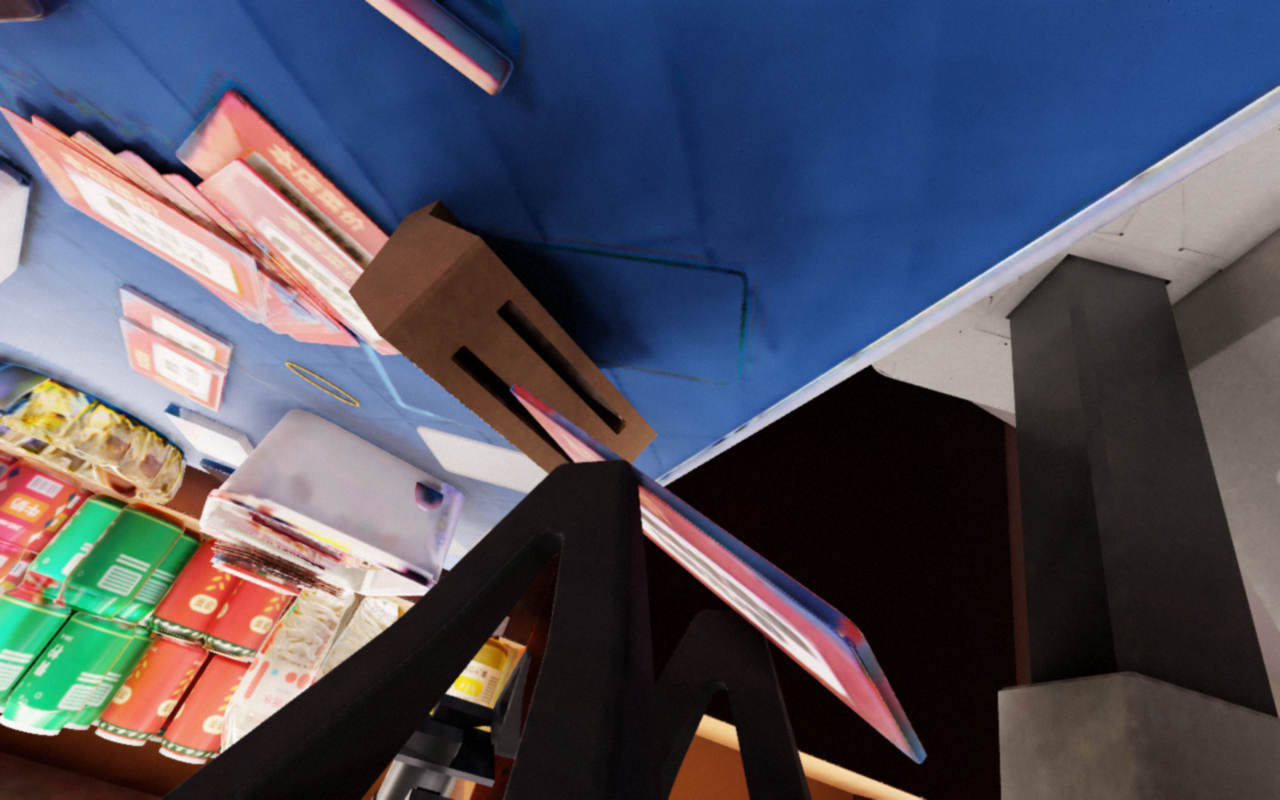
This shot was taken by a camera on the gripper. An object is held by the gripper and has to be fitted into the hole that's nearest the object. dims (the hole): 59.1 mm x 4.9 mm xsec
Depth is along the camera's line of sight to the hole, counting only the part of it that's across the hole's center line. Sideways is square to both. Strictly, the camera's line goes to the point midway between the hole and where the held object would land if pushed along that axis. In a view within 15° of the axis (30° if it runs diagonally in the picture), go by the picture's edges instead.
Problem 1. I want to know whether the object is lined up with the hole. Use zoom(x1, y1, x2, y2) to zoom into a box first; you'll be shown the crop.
zoom(300, 50, 1050, 800)
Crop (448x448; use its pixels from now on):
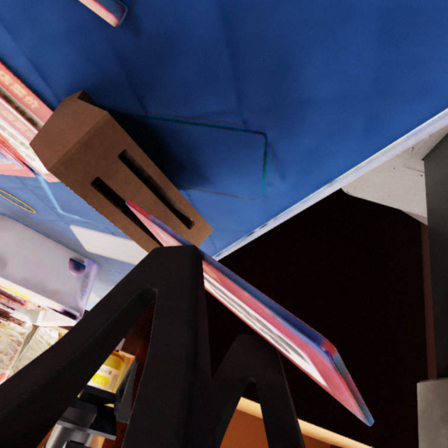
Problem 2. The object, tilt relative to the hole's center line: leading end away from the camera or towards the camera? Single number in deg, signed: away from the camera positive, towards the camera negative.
0
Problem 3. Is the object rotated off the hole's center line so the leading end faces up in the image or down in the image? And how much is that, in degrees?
Down, 3°
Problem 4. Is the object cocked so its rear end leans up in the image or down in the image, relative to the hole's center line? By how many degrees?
Up, 3°
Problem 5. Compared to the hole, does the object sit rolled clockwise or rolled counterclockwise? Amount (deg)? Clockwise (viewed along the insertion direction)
Clockwise, 5°
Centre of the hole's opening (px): (137,218)
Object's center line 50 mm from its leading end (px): (243,305)
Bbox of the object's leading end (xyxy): [124, 198, 195, 278]
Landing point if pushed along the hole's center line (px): (137,217)
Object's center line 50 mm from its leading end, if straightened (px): (237,313)
